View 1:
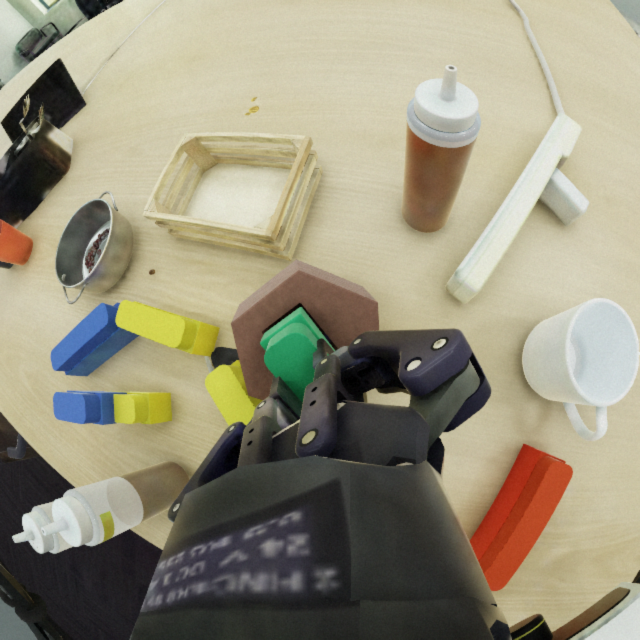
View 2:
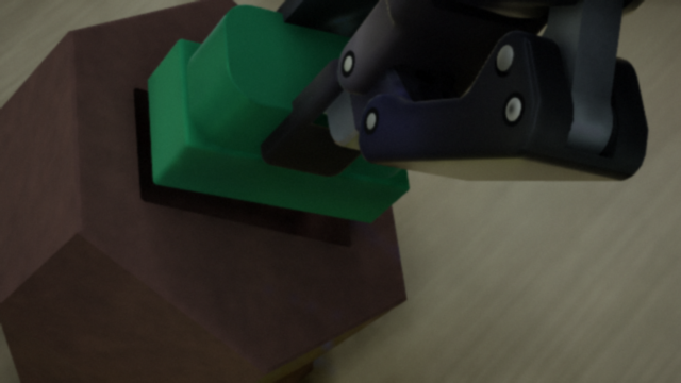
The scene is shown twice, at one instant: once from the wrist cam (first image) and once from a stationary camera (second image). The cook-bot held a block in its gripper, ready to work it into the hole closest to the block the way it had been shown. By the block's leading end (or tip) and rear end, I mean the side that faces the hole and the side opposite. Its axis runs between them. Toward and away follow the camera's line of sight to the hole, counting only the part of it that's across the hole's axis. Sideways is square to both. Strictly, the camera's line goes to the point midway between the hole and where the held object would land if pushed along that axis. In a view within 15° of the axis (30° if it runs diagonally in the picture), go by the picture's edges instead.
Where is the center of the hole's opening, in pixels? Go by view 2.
(245, 169)
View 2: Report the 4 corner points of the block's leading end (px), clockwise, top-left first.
(147, 77), (359, 123), (373, 223), (153, 184)
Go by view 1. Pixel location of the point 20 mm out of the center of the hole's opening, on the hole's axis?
(312, 365)
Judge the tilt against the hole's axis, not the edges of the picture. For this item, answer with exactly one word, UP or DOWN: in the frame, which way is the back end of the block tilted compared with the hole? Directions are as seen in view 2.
UP
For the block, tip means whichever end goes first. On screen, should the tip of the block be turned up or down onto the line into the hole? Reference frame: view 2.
up
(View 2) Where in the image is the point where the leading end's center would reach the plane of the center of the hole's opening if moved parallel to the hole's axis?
(243, 168)
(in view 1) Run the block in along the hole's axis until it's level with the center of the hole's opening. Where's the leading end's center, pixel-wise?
(309, 351)
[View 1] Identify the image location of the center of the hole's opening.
(310, 352)
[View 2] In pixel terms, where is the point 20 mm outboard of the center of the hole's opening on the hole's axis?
(288, 133)
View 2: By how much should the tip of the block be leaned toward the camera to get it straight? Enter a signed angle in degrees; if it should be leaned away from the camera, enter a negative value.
4.6°
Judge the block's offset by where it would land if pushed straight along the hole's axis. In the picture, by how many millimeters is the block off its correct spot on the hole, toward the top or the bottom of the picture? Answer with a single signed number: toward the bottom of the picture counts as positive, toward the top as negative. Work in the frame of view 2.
-1 mm
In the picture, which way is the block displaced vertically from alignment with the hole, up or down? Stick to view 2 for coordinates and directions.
Up
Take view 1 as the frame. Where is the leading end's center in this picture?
(310, 357)
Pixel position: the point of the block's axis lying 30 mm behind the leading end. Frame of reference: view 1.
(311, 376)
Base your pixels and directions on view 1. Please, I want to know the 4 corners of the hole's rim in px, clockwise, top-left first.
(261, 332), (300, 302), (355, 370), (318, 395)
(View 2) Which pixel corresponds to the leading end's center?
(262, 152)
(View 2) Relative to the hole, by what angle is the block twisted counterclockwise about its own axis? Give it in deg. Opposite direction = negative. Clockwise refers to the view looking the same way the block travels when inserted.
-0.9
